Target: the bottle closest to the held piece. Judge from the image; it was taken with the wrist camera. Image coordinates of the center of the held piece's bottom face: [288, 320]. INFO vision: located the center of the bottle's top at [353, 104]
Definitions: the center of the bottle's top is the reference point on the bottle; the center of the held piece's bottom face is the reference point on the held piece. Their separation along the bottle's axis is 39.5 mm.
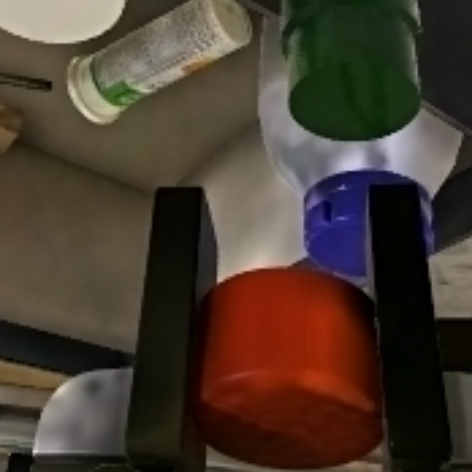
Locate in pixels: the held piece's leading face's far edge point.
[292, 367]
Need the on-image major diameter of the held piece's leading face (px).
185
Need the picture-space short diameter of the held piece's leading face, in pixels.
102
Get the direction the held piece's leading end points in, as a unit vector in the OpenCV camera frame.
[0.08, -0.64, 0.77]
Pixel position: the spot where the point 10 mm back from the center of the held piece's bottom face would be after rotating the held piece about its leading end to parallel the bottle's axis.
[287, 393]
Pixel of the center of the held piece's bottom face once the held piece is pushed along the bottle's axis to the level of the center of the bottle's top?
[291, 96]
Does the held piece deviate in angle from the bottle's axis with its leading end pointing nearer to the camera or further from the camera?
Further
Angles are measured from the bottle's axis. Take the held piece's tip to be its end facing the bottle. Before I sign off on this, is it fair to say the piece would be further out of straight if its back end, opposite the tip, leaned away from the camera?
No
